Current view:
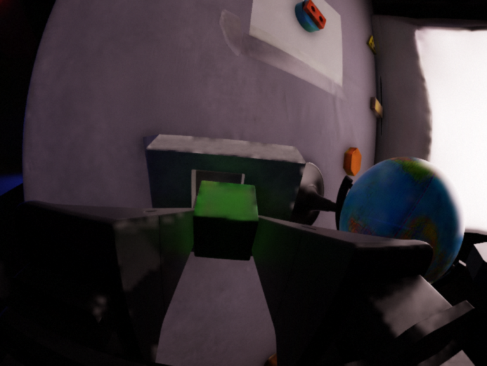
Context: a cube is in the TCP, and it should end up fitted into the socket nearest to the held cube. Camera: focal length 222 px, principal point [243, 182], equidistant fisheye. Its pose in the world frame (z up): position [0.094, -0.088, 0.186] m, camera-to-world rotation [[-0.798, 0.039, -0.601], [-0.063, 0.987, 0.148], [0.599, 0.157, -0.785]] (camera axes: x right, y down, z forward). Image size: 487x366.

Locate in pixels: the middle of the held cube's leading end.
[226, 203]
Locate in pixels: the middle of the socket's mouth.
[216, 194]
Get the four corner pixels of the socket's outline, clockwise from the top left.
[191, 169], [245, 173], [239, 215], [191, 211]
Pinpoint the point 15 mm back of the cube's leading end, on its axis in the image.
[224, 222]
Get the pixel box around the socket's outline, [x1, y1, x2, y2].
[191, 169, 245, 215]
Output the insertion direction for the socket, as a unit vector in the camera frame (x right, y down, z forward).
[-0.03, -0.51, 0.86]
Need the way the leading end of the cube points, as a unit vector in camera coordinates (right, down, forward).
[-0.02, -0.54, 0.84]
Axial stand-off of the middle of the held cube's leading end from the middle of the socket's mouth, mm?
5 mm
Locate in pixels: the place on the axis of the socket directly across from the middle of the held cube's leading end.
[215, 198]
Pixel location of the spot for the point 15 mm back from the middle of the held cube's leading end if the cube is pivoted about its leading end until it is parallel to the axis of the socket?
[225, 221]
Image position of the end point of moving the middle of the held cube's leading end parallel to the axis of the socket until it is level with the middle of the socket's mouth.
[226, 198]
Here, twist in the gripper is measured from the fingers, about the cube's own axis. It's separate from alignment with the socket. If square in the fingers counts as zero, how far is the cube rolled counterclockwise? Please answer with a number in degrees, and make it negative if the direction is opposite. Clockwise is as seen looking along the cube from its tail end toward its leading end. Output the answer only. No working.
2
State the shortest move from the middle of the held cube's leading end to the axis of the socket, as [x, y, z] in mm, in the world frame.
[5.1, -2.4, -2.2]
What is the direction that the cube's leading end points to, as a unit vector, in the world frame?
[-0.51, -0.41, -0.76]
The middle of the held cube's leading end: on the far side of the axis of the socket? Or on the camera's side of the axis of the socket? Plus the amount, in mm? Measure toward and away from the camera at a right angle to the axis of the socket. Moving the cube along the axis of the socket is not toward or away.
2 mm to the far side
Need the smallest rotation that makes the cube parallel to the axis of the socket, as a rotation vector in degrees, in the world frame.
[2, 0, -1]
